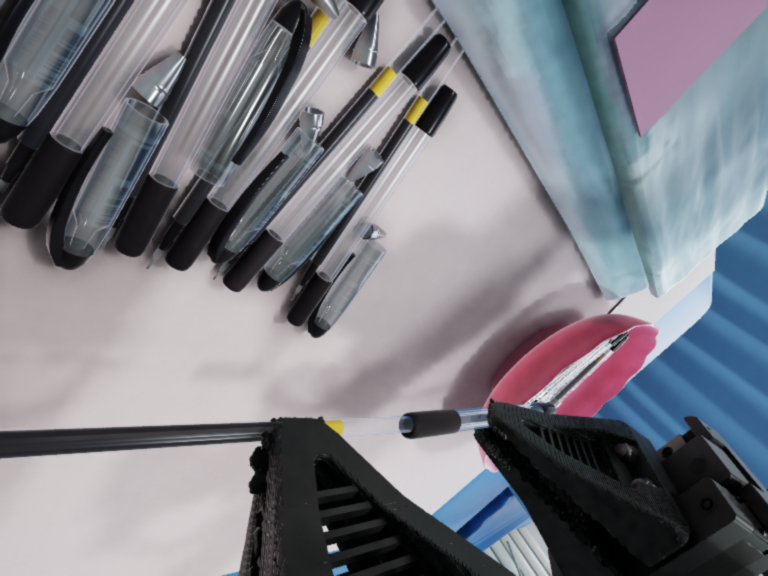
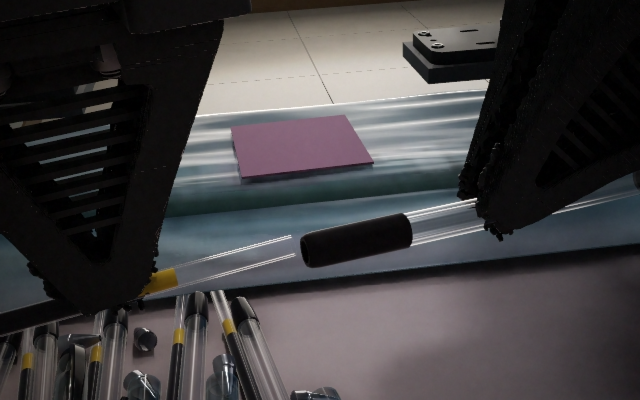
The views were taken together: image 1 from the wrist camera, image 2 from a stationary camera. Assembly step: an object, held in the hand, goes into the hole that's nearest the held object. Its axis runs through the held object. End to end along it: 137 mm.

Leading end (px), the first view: (408, 424)
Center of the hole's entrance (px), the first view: (406, 426)
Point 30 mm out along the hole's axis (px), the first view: (341, 430)
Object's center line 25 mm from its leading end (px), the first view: (354, 426)
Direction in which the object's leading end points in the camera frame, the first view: [0.73, 0.18, 0.66]
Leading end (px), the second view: (292, 245)
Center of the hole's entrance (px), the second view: (305, 251)
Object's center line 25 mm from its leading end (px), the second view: (199, 270)
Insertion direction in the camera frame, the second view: [0.93, -0.23, 0.28]
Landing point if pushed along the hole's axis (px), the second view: (301, 243)
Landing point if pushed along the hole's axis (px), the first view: (412, 423)
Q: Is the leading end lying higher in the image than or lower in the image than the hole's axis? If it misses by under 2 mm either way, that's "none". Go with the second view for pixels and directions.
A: Higher
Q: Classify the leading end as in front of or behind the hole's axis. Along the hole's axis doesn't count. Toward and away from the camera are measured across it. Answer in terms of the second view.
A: Behind
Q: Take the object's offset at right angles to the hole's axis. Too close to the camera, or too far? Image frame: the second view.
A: Too far.
